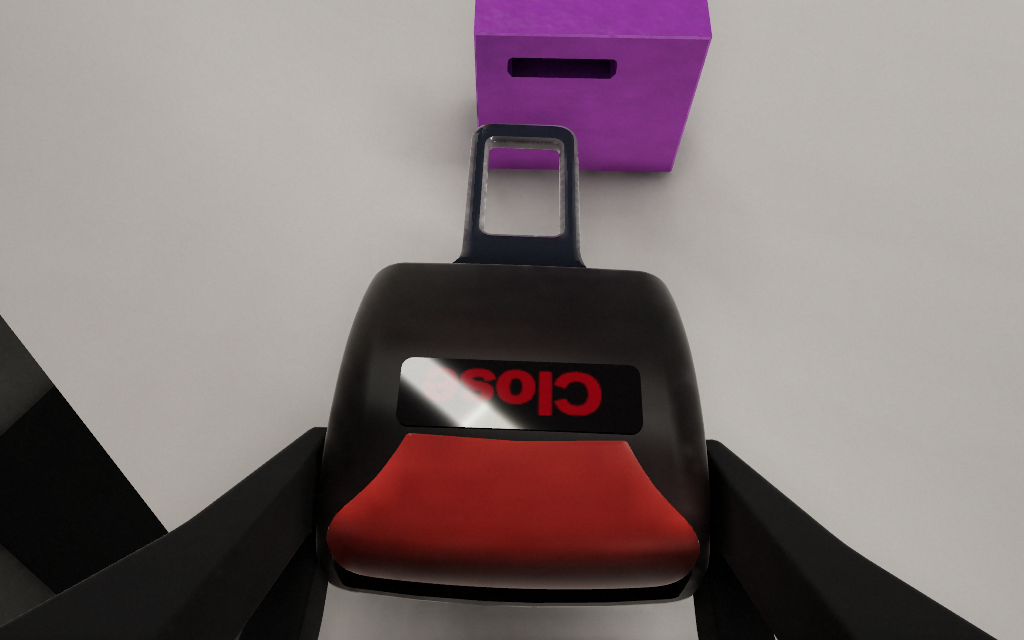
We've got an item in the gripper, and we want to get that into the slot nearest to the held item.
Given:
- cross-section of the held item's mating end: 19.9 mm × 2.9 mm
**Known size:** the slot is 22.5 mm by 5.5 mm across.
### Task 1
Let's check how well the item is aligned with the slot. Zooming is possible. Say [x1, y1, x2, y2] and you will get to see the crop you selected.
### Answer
[190, 0, 780, 590]
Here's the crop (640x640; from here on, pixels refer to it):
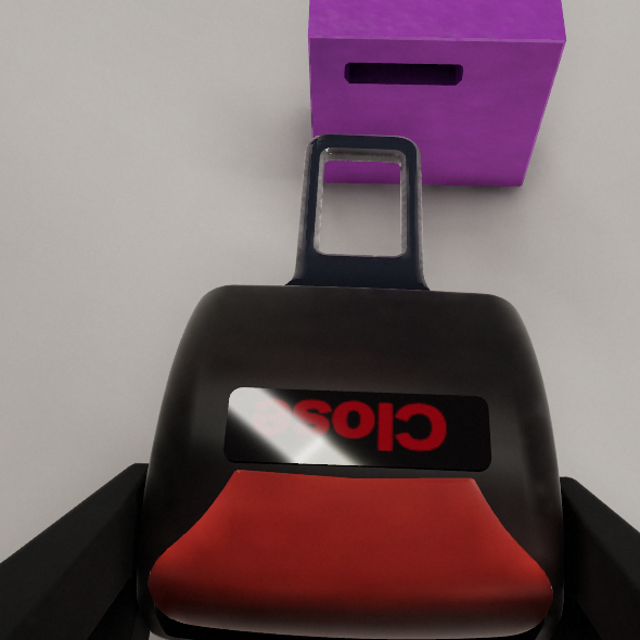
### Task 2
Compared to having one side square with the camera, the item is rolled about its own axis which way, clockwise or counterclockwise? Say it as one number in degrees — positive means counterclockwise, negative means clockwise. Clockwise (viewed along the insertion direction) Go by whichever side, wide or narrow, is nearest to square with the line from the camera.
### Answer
-1
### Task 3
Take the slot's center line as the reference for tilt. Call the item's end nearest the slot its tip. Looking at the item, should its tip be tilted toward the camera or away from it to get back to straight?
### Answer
toward
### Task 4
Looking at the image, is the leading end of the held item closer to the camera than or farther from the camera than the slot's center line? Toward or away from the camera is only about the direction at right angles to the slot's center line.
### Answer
Closer
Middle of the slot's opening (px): [403, 74]
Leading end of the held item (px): [363, 139]
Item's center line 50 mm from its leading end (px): [356, 375]
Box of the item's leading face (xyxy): [312, 131, 414, 146]
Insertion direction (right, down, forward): [0.01, -0.89, 0.45]
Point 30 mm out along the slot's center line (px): [405, 203]
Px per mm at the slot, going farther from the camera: 3.8
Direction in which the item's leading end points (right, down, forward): [0.03, -0.81, 0.58]
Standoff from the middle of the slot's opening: 19.5 mm
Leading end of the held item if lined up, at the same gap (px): [405, 155]
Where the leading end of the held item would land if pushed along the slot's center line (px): [364, 56]
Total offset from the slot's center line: 8.7 mm
